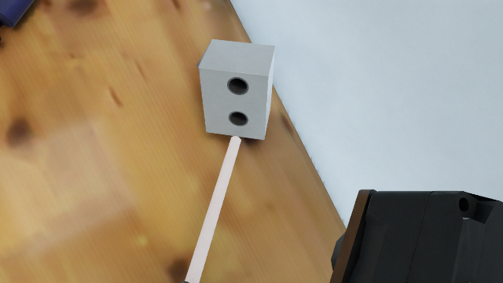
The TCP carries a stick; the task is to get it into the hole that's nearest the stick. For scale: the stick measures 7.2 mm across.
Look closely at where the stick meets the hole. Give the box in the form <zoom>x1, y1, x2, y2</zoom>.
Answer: <zoom>180, 70, 280, 170</zoom>
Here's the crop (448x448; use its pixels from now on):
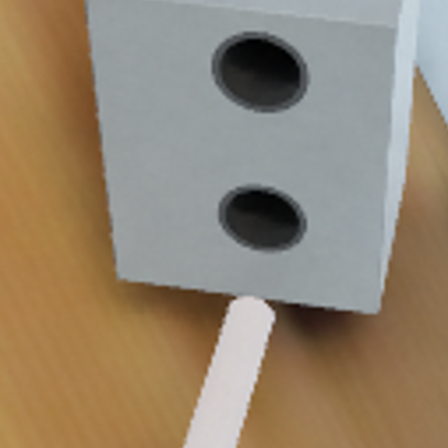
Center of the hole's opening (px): [262, 219]
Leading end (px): [252, 310]
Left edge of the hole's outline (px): [225, 208]
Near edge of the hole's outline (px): [269, 192]
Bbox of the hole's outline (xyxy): [224, 190, 299, 247]
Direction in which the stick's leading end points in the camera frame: [0.20, -0.75, 0.64]
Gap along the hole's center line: 28 mm
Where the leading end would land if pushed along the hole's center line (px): [284, 194]
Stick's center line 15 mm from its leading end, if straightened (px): [232, 381]

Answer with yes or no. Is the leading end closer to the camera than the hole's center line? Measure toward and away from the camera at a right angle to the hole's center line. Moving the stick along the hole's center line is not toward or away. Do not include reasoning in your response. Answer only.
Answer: Yes

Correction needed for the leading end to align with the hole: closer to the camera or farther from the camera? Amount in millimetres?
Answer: 7 mm farther

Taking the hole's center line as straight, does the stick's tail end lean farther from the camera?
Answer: Yes
